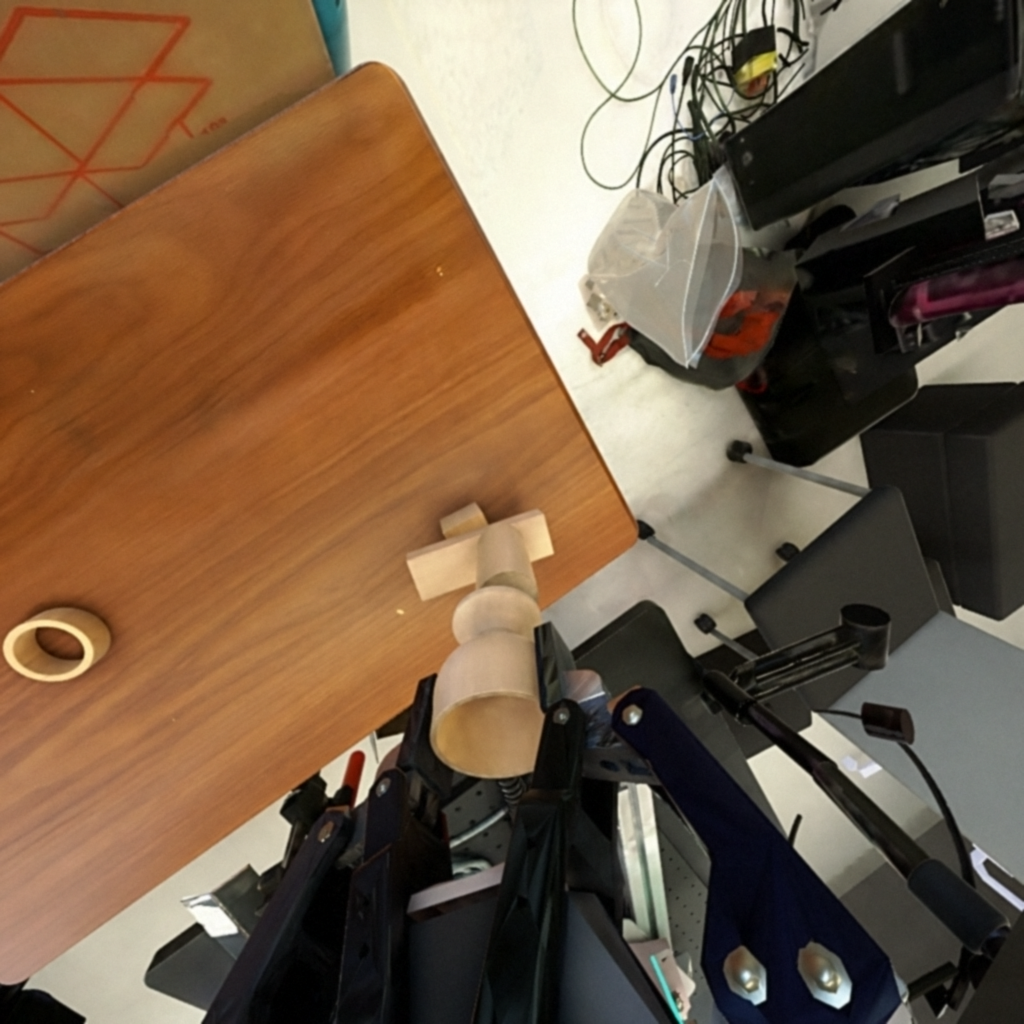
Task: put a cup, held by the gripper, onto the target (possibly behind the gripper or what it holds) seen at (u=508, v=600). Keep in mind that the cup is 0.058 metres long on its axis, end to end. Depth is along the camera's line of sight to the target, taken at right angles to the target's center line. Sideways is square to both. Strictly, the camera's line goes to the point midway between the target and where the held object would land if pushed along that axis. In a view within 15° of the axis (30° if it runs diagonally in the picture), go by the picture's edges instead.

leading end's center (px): [497, 619]
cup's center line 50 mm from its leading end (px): [499, 718]
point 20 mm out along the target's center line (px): [518, 622]
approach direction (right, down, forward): [-0.24, -0.27, 0.93]
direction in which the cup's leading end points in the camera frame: [-0.05, -0.44, 0.89]
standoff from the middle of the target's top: 5.6 mm
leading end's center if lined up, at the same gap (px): [510, 606]

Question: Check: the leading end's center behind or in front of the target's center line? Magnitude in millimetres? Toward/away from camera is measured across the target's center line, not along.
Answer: behind, 3.5 mm

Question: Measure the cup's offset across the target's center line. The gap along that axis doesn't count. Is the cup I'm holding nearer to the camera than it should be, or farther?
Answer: It's farther than it should be.

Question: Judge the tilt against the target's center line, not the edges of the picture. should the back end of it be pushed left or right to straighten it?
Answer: right

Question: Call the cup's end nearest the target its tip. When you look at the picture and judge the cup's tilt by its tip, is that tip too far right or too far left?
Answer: The tip is too far right.

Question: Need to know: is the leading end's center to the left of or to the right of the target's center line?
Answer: left

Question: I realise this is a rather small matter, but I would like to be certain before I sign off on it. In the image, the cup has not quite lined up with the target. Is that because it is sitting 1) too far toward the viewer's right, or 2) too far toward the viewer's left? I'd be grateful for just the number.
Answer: 2

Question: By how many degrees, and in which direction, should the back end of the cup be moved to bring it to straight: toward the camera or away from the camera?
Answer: 6.2°, toward the camera

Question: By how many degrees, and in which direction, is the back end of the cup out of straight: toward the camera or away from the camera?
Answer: 6.2°, away from the camera
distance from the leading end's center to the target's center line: 9.0 mm
